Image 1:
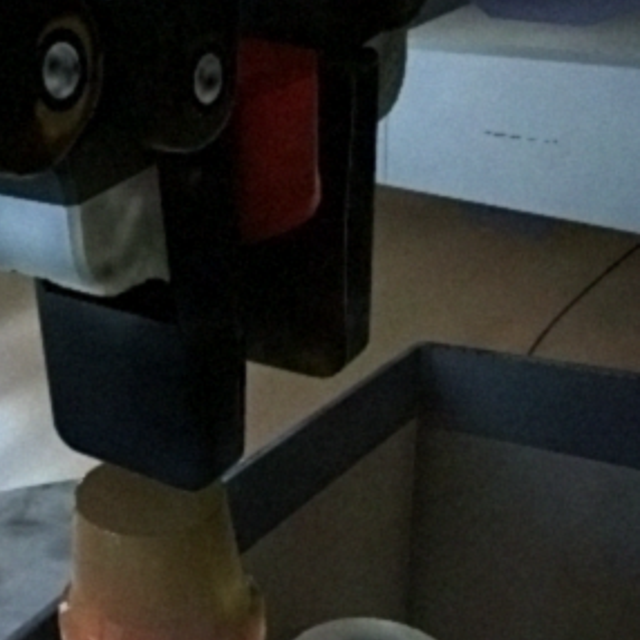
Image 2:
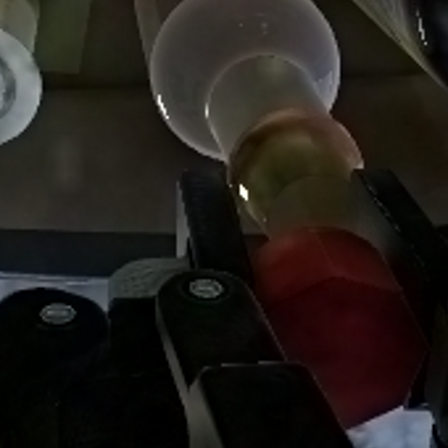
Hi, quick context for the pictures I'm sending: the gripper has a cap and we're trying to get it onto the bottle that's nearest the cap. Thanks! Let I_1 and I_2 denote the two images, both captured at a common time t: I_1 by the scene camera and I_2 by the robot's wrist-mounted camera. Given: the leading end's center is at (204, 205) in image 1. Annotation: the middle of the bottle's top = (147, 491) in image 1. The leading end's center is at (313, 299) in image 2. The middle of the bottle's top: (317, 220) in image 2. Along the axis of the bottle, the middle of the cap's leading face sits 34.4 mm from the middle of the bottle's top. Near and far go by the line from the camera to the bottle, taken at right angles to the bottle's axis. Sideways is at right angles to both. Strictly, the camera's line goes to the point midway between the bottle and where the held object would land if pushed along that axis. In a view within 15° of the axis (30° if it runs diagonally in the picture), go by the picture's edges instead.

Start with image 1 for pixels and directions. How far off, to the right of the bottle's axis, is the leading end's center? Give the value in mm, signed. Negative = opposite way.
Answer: 9
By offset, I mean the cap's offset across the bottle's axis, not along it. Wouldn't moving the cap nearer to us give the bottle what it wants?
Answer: Yes
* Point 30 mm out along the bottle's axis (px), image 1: (126, 266)
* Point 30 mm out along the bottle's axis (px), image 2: (361, 310)
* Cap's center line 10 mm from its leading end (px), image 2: (329, 337)
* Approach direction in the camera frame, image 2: [-0.01, -0.34, 0.94]
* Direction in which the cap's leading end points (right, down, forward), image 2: [-0.01, -0.32, 0.95]
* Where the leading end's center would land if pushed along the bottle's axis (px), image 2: (271, 197)
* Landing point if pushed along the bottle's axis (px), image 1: (218, 468)
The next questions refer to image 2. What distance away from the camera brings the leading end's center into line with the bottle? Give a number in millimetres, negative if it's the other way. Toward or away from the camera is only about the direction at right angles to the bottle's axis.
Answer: 8
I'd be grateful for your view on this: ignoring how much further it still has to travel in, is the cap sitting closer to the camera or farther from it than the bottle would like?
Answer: closer
